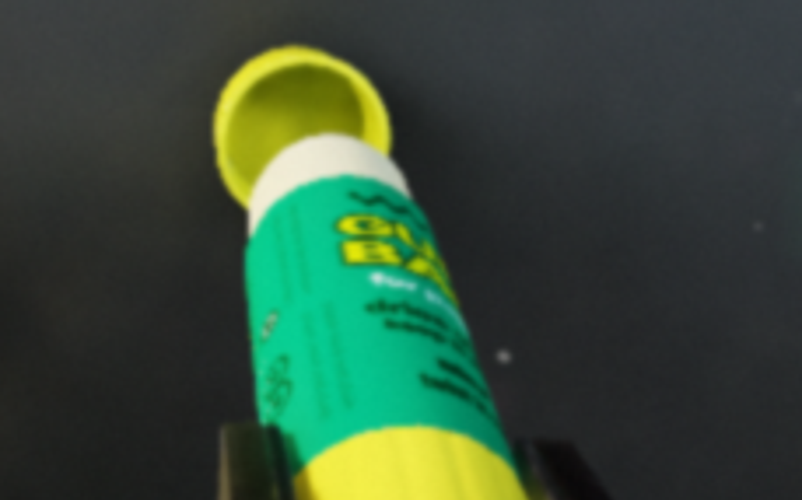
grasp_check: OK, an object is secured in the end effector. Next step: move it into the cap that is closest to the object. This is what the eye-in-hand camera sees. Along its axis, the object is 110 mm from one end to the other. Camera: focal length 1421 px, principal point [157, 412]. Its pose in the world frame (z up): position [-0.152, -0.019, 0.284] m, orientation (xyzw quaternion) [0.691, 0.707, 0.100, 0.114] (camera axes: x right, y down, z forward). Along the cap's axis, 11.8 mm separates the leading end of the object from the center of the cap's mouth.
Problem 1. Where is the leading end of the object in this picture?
[326, 201]
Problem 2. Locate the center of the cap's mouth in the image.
[303, 143]
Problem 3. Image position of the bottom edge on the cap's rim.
[300, 221]
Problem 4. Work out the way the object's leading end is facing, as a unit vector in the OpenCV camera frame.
[0.01, -0.53, 0.85]
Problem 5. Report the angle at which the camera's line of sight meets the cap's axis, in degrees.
8
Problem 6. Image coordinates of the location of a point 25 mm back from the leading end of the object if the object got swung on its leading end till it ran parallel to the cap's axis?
[340, 227]
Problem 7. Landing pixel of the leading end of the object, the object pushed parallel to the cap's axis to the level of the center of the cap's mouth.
[320, 191]
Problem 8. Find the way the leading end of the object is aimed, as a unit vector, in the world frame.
[-0.26, -0.02, -0.97]
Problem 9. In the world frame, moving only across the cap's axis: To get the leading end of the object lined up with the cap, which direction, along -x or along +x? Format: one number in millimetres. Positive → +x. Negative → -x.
-8.4
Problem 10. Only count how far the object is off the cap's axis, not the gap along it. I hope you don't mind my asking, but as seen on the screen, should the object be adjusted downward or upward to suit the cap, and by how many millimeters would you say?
Upward, 8.5 mm
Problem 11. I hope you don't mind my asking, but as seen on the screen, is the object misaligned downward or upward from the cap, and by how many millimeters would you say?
Downward, 8.5 mm
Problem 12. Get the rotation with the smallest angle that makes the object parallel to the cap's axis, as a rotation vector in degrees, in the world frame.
[1, -15, 0]
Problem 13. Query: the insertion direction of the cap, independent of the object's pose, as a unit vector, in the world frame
[0.00, 0.00, -1.00]
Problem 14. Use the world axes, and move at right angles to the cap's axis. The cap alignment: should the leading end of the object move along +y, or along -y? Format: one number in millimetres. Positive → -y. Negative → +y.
3.5
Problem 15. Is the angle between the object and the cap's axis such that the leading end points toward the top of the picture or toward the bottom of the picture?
up
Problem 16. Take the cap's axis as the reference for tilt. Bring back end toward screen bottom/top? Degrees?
Toward screen top, 15°
